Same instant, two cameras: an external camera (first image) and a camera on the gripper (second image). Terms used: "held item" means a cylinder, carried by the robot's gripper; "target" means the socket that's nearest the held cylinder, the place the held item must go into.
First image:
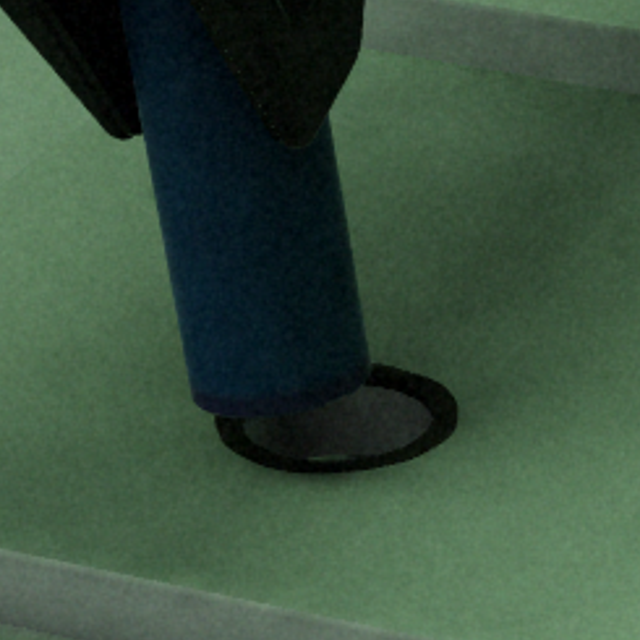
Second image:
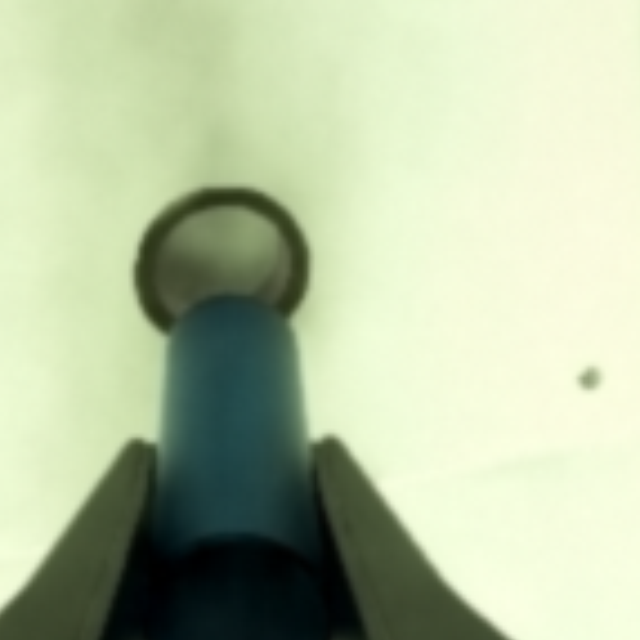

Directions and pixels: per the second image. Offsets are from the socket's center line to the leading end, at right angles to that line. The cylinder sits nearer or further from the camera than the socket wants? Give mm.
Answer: Further, 7 mm.

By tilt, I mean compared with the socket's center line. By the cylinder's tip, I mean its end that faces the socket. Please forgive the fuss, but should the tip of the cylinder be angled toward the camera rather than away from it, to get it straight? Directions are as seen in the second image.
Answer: Yes
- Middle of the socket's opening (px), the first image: (337, 417)
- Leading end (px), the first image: (282, 387)
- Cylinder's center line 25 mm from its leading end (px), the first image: (234, 117)
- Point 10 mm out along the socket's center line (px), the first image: (332, 316)
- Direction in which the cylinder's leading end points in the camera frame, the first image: [0.13, 0.91, 0.40]
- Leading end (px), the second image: (232, 355)
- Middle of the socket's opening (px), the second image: (223, 271)
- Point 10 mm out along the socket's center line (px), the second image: (236, 307)
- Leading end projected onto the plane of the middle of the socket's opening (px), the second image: (223, 330)
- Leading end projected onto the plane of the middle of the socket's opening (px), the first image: (286, 452)

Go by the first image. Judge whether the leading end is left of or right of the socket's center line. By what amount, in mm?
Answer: Left, 5 mm

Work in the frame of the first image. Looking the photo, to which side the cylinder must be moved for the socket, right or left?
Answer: Right
